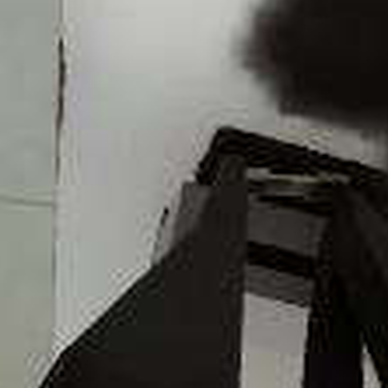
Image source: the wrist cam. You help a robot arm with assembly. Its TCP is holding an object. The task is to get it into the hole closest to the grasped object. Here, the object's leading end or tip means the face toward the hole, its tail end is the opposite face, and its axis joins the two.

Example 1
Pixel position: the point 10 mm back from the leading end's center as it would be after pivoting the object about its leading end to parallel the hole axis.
[294, 172]

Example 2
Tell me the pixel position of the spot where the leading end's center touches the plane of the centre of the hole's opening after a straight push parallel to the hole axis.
[251, 236]

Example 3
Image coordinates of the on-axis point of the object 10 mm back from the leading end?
[294, 177]

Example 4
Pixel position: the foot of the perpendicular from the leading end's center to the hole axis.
[301, 217]

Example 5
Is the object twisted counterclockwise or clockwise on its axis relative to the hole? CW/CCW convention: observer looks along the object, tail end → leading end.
Counterclockwise

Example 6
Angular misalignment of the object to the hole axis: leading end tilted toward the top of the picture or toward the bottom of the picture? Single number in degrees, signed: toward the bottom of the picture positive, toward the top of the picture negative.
-5.5

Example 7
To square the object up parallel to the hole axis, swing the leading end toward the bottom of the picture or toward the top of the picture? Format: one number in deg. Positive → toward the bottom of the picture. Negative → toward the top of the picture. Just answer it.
5.5

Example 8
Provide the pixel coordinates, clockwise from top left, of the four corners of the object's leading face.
[225, 184], [331, 191], [332, 205], [225, 198]

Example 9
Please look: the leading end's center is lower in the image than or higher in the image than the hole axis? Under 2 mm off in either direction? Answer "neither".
Higher

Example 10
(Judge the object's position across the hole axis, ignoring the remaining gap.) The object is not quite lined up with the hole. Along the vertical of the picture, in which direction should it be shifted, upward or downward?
Downward

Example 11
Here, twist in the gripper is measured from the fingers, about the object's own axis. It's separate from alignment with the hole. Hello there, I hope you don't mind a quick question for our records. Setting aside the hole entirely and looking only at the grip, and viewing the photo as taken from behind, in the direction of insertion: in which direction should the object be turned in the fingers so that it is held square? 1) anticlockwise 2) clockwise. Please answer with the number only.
2

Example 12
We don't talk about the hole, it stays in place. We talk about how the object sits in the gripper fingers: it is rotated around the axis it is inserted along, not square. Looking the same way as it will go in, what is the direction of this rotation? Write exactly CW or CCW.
CCW

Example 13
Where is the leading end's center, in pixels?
[279, 194]

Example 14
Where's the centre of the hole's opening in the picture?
[271, 257]

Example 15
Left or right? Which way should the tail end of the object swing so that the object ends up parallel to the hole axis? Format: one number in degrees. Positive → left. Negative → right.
0.0

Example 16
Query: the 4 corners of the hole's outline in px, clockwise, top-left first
[222, 233], [323, 260], [321, 281], [218, 254]

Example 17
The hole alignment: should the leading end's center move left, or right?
Right

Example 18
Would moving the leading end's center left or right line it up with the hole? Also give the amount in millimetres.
4.2 mm right
